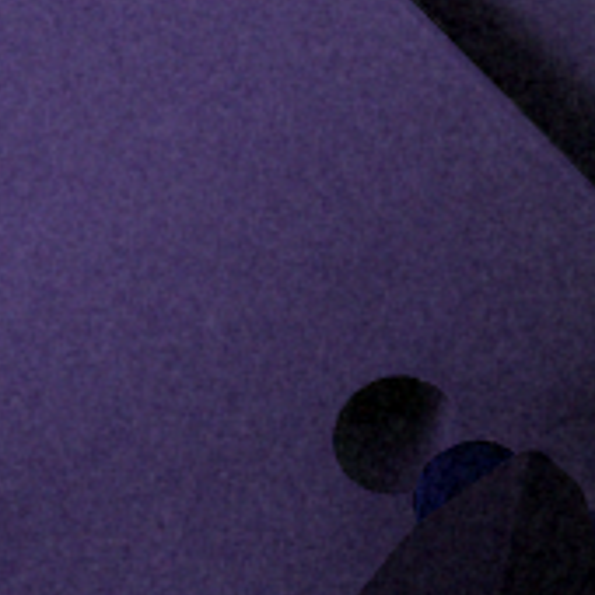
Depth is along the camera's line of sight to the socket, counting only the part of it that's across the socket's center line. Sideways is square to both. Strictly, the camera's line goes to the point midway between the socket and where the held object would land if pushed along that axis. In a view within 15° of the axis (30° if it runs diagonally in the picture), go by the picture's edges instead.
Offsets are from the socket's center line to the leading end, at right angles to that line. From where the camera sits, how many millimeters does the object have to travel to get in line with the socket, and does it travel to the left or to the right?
3 mm, to the left
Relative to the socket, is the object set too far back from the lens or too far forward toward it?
Too far back from the lens, 2 mm.
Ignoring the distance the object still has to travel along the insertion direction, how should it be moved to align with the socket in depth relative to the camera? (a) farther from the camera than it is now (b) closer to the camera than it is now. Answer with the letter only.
b
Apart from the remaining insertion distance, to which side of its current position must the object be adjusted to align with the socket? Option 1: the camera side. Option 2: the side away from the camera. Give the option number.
1
